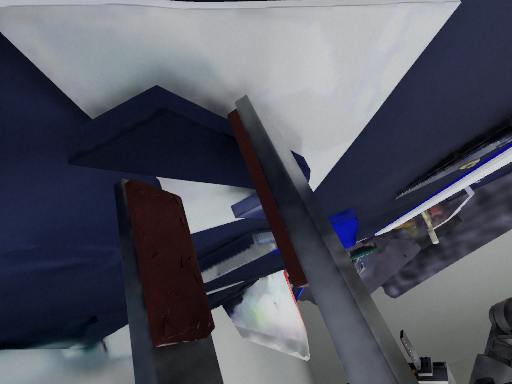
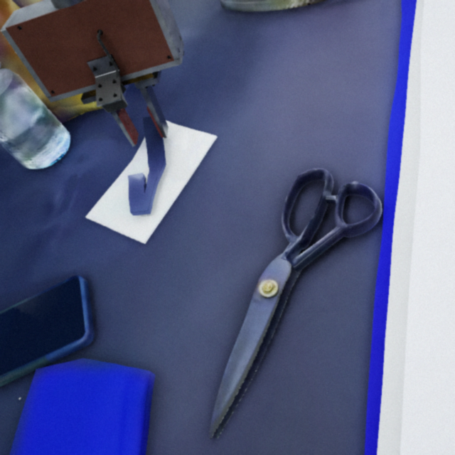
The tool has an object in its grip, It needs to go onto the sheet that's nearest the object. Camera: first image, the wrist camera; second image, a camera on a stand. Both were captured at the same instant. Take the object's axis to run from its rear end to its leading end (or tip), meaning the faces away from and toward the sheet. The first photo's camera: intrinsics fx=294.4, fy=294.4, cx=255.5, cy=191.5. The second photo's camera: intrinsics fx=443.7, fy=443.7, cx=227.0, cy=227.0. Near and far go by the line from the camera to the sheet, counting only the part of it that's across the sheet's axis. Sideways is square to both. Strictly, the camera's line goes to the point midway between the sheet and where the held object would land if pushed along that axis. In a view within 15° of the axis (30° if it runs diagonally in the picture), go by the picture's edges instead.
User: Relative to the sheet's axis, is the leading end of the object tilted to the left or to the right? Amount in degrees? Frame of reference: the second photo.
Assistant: left, 1°
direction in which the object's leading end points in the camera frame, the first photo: [-0.39, -0.87, 0.30]
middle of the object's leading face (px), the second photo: (150, 163)
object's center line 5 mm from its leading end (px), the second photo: (148, 160)
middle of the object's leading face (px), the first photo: (256, 176)
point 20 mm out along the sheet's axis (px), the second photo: (143, 161)
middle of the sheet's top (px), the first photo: (254, 167)
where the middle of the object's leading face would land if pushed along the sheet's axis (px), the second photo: (153, 167)
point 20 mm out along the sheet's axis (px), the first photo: (269, 207)
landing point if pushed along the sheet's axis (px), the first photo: (250, 160)
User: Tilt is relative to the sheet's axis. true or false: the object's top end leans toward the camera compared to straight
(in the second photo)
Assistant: true
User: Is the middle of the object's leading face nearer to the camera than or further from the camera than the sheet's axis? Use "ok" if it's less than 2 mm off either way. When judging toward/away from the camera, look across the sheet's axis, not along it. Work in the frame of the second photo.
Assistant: further
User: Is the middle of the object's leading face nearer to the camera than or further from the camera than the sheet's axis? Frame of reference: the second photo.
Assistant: further
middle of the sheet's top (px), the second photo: (151, 173)
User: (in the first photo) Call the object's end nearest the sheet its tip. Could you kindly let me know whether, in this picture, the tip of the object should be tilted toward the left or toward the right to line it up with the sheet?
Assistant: The tip should be tilted toward the right.
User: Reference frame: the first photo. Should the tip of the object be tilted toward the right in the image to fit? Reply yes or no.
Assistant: yes
